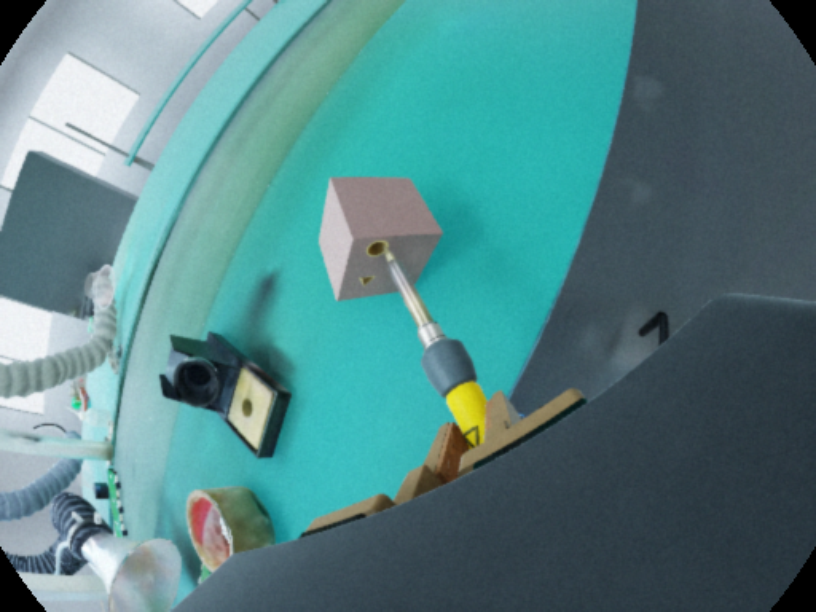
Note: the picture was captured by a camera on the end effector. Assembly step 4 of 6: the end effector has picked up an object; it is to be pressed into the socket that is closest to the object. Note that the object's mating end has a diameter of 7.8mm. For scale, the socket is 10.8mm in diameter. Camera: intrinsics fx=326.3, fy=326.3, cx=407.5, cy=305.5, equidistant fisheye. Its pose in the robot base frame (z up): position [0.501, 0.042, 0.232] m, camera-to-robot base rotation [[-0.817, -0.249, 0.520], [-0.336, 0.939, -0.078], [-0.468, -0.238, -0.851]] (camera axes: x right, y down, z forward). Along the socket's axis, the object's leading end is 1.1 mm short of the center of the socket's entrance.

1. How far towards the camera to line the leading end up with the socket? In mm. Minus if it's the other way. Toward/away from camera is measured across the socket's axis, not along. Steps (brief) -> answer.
Leading end at [383, 245], socket at [377, 248]
Gap along the axis ≈ 1.1 mm
Pushed straight in, it lands at [382, 244]
Its miss has a component of 1.9 px closer to the camera
Scale that way ≈ 1.11 px/mm
Offset = 1.9 / 1.11 = 1.7 mm
Final answer: -1.7
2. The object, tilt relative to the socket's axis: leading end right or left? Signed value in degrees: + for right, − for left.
-3
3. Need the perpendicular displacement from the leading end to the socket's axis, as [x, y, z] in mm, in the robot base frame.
[2.8, 3.0, -0.4]
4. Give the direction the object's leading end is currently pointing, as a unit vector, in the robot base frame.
[0.78, -0.61, -0.10]
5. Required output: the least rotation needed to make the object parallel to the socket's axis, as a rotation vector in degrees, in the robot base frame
[-4, -4, -5]
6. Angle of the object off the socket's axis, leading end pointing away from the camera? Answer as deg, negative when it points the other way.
7
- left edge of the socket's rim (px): [368, 252]
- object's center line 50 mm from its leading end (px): [421, 316]
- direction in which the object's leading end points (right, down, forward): [-0.39, -0.75, 0.54]
